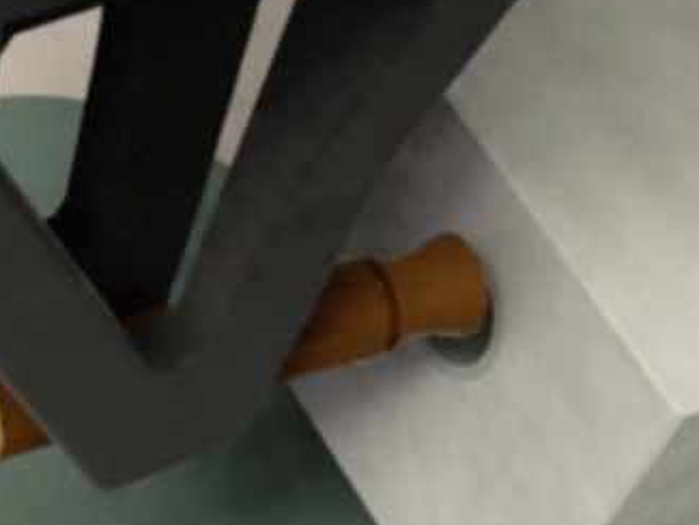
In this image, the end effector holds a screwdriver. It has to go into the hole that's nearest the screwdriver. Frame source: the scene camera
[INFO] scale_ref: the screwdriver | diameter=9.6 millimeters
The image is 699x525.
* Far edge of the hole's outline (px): (417, 315)
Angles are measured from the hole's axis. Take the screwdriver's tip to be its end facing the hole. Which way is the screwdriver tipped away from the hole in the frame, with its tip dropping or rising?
rising
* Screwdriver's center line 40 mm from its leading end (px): (59, 388)
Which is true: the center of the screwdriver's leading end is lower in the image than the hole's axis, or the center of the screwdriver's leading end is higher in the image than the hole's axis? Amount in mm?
Higher, 2.2 mm
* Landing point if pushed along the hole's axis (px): (502, 273)
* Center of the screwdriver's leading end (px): (463, 281)
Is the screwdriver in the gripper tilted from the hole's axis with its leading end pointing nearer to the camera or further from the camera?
Nearer
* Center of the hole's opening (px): (454, 307)
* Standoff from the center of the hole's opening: 4.7 mm
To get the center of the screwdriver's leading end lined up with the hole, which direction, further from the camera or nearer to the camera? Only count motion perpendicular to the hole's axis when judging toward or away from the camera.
Further
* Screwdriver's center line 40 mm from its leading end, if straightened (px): (95, 358)
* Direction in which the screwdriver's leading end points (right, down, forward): [0.90, -0.19, 0.40]
